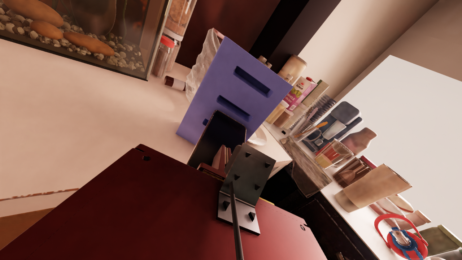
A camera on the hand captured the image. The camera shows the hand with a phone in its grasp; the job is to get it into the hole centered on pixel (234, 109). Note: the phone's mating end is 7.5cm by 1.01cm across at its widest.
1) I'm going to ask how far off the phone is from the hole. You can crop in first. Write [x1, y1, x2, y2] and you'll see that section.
[170, 70, 270, 170]
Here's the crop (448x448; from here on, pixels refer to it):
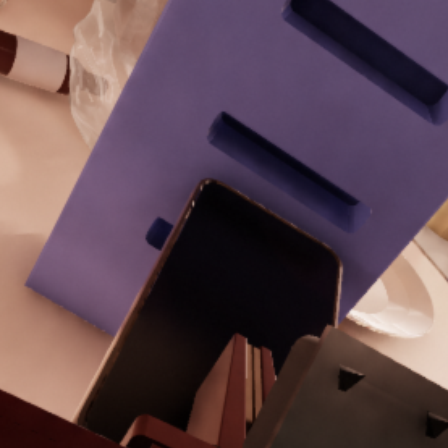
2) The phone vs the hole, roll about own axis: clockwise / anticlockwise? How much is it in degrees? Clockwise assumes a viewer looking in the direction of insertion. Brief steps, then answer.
Across its leading end, its midline runs from [210, 183] to [329, 255]
Matched to the hole, that would run from [210, 183] to [329, 255]
So it's rolled about 0°
Answer: 0°
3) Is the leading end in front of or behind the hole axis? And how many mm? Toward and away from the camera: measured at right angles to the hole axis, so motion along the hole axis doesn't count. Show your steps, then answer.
Leading end at [271, 220], hole at [289, 175]
Gap along the axis ≈ 4.0 mm
Pushed straight in, it lands at [272, 216]
Its miss has a component of 44.8 px away from the viewer
Scale that way ≈ 2.05 px/mm
Offset = 44.8 / 2.05 = 21.9 mm
Answer: Behind, 21.9 mm
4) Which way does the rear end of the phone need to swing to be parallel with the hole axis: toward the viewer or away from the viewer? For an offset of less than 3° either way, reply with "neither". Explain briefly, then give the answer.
If it were straight, the phone would be seen about 25° from end-on
It's seen about 31° from end-on
Its rear end leans 31 - 25 = 6° away from the viewer, so its leading end points toward the viewer
Answer: Toward
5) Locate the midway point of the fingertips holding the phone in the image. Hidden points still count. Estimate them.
[233, 374]
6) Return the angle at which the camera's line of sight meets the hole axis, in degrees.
21°
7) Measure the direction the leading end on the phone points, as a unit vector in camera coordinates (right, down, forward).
[0.14, -0.56, 0.82]
